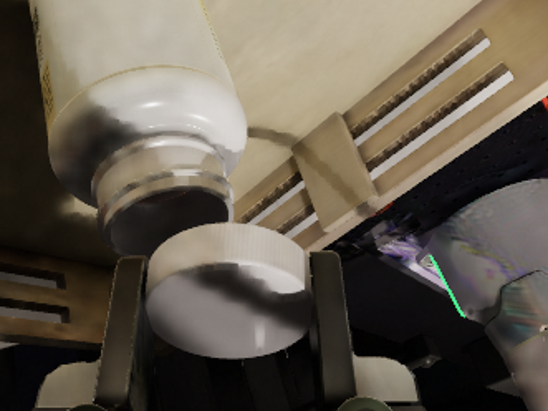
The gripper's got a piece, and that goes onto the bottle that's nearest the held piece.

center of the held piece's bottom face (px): (230, 277)
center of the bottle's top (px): (170, 226)
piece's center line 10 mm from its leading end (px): (229, 312)
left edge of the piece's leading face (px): (149, 283)
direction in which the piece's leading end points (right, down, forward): [0.02, -0.74, 0.67]
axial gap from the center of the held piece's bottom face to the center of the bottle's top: 20.6 mm
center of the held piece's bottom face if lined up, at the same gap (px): (187, 295)
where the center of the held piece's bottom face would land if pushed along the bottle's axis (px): (211, 209)
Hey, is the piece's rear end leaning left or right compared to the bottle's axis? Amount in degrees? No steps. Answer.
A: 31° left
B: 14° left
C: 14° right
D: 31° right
B
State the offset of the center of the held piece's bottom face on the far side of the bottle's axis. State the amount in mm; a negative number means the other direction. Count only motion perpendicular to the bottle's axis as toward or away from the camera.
-2.9
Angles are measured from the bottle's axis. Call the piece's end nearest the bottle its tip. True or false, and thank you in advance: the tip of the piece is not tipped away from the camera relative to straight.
False
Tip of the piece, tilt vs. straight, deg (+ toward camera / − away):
-11°
